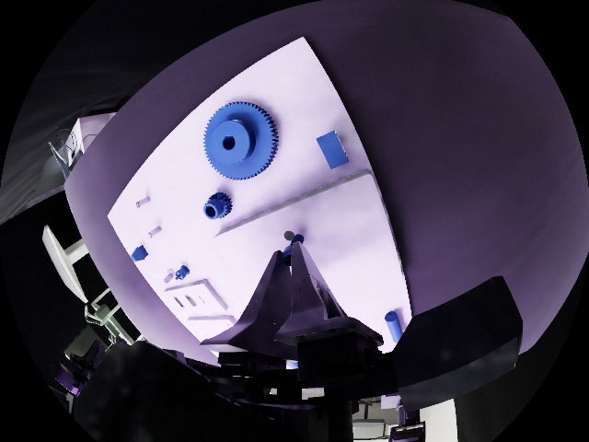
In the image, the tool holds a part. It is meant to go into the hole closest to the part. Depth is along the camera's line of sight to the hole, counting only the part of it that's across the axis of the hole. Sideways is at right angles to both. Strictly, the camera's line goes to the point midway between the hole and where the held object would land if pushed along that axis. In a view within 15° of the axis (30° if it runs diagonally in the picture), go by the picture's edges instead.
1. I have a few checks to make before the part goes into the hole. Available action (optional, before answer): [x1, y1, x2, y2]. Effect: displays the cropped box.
[240, 190, 340, 290]
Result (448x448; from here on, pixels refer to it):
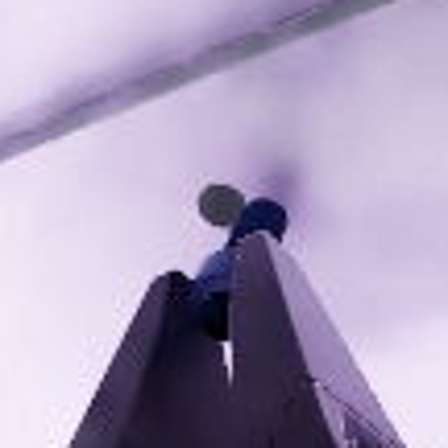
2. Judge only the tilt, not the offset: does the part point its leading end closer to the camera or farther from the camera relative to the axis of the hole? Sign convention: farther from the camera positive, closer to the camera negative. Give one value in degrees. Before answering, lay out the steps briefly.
If it were straight, the part would be seen about 32° from end-on
It's seen about 31° from end-on
Its tail end leans 32 - 31 = 1° closer to the camera, so its leading end points farther from the camera
Answer: +1
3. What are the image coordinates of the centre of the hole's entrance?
[221, 206]
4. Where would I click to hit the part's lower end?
[264, 217]
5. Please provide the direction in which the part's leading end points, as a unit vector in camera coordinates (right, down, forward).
[0.23, -0.41, 0.89]
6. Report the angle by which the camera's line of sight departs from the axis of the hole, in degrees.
33°
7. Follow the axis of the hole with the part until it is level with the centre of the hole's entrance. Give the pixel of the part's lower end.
[267, 212]
